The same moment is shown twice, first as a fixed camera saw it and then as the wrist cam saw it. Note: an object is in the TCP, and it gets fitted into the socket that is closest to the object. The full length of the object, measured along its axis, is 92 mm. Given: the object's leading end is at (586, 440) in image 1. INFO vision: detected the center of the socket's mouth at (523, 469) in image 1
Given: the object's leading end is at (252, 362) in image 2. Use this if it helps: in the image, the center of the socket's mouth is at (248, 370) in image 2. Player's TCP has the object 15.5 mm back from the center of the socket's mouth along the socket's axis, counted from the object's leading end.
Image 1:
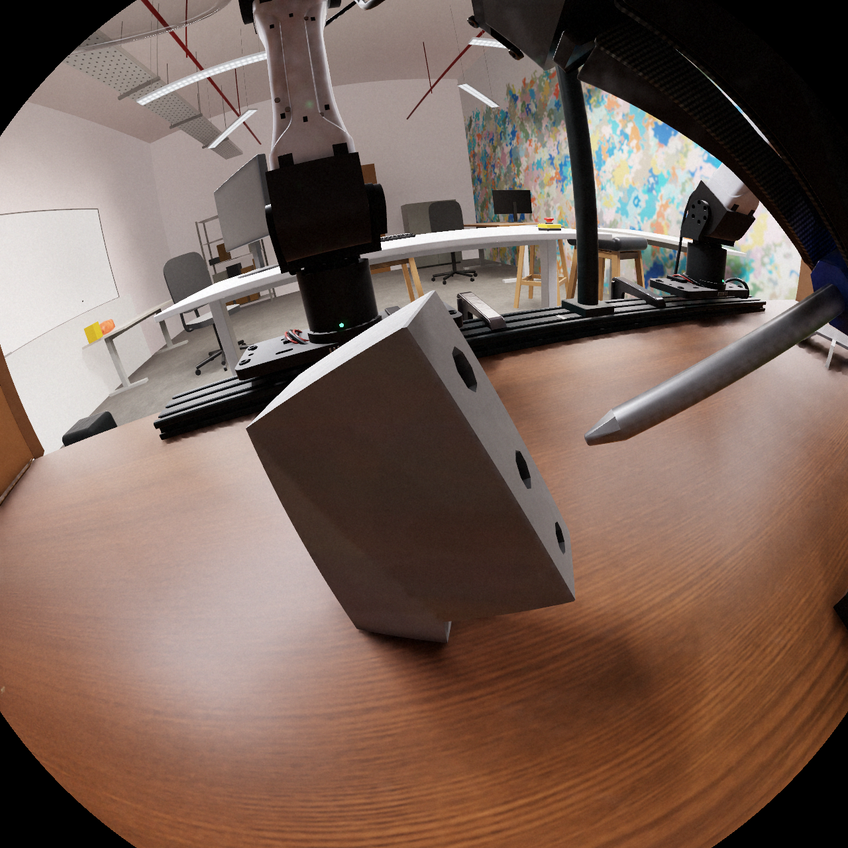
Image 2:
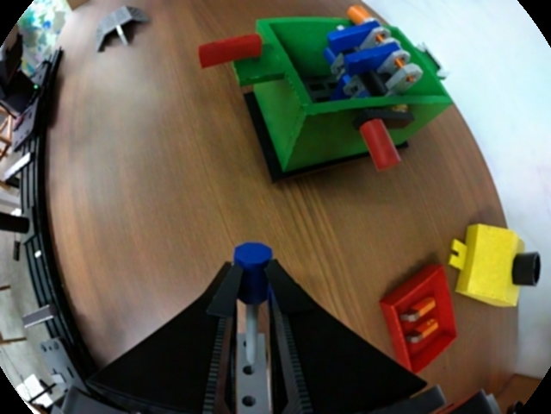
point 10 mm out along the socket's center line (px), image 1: (565, 454)
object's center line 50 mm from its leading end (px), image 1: (783, 332)
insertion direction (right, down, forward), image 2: [-0.06, 0.97, 0.25]
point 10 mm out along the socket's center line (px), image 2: (248, 363)
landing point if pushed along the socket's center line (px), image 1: (517, 465)
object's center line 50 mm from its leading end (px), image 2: (252, 318)
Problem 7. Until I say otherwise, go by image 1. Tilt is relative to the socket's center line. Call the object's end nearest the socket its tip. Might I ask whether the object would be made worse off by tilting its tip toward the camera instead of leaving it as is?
No
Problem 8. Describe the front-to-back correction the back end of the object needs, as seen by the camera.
Leaning away from the camera
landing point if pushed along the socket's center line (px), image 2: (252, 373)
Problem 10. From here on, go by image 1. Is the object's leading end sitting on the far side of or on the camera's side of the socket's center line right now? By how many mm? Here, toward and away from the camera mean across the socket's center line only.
camera's side, 4.1 mm
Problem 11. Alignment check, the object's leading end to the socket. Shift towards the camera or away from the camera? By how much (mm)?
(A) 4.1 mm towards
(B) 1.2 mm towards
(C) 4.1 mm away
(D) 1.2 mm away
C
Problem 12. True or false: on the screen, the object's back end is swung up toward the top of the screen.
True
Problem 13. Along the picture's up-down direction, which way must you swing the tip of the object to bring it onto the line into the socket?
Upward
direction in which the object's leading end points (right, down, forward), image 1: [-0.76, 0.43, 0.48]
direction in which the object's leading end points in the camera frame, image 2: [-0.07, 0.94, 0.35]
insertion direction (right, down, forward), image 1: [-0.82, 0.35, 0.44]
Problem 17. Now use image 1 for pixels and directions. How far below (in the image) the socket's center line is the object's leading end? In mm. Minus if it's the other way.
-1.2
